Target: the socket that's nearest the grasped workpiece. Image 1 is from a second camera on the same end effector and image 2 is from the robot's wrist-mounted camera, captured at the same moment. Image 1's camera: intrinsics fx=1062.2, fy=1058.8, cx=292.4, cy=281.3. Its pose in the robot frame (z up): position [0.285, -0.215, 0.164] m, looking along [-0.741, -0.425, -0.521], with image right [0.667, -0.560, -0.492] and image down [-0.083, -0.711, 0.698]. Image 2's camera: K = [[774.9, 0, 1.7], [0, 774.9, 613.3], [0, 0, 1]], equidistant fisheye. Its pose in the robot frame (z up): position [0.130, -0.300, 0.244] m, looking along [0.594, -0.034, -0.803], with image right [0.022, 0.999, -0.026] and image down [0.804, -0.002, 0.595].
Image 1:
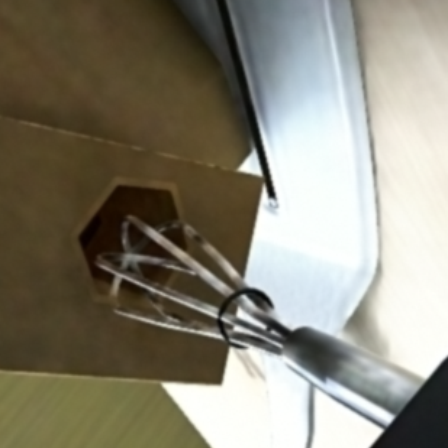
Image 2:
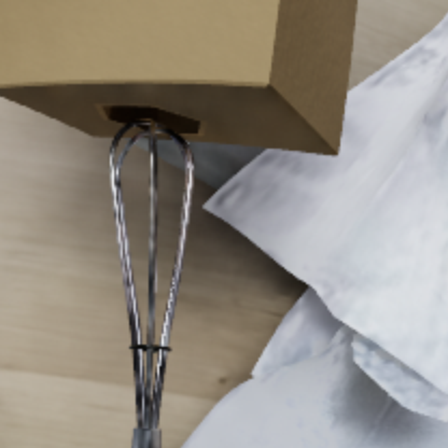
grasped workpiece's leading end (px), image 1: [127, 256]
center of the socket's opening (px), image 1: [135, 243]
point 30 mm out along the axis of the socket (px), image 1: [234, 273]
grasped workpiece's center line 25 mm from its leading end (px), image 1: [181, 285]
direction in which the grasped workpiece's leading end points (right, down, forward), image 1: [-0.47, -0.20, 0.86]
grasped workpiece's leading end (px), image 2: [152, 119]
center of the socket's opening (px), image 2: [152, 120]
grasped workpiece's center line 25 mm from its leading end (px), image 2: [151, 233]
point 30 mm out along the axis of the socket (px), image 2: [130, 255]
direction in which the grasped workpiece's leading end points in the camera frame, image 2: [0.02, -0.96, -0.27]
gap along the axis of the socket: 1 mm
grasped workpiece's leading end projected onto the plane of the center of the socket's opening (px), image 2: [152, 116]
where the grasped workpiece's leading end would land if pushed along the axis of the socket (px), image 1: [126, 255]
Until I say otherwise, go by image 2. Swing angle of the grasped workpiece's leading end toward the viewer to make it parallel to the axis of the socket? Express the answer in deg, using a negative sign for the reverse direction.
+7
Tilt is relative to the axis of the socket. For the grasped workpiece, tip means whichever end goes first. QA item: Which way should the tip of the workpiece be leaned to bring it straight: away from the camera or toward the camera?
The tip should be leaned 7° toward the camera.
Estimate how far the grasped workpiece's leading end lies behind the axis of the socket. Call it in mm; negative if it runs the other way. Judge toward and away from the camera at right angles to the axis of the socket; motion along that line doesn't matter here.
-3
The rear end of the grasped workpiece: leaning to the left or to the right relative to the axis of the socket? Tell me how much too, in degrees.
8 degrees right
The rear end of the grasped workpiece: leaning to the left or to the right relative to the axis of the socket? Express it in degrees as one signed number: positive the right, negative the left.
+8
